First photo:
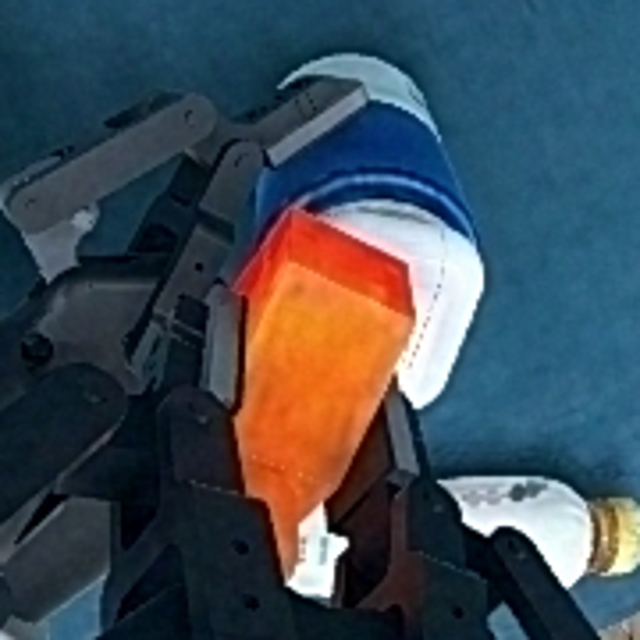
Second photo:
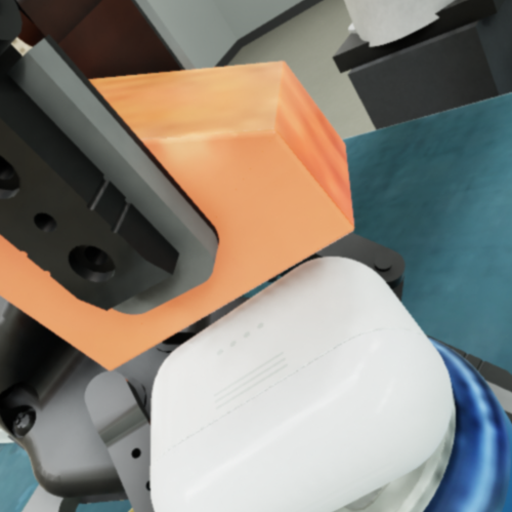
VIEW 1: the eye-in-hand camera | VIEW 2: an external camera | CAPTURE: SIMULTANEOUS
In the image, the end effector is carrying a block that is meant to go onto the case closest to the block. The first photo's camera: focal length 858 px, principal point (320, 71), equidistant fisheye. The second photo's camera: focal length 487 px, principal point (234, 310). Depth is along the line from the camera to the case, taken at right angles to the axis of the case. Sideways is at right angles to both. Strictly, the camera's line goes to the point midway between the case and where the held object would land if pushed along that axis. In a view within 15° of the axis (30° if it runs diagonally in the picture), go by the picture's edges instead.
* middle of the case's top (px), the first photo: (382, 341)
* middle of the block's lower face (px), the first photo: (279, 329)
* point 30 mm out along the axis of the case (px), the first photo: (400, 423)
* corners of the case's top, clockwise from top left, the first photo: (335, 257), (476, 281), (423, 413), (293, 396)
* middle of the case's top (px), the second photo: (244, 360)
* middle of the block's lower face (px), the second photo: (221, 264)
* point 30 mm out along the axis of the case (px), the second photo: (120, 234)
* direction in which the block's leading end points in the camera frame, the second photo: [0.66, 0.59, 0.47]
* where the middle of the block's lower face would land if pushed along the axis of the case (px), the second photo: (233, 278)
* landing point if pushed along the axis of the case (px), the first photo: (279, 318)
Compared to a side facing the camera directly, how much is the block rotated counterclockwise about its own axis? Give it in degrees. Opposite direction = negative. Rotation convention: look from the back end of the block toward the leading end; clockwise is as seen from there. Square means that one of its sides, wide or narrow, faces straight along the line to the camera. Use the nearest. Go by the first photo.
-28
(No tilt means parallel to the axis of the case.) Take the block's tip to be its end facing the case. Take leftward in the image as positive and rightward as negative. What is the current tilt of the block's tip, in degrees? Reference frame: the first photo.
-4°
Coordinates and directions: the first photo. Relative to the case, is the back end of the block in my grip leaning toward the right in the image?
No
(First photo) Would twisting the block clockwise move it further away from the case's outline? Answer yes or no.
Yes
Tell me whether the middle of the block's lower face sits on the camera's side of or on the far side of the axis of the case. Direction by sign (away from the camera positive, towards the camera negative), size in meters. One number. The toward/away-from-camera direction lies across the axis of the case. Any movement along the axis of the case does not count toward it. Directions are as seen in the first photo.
-0.0106
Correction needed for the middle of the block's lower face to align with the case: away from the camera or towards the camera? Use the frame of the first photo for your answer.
away
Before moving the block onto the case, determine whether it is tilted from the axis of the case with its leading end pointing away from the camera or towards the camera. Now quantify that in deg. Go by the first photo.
5 deg towards
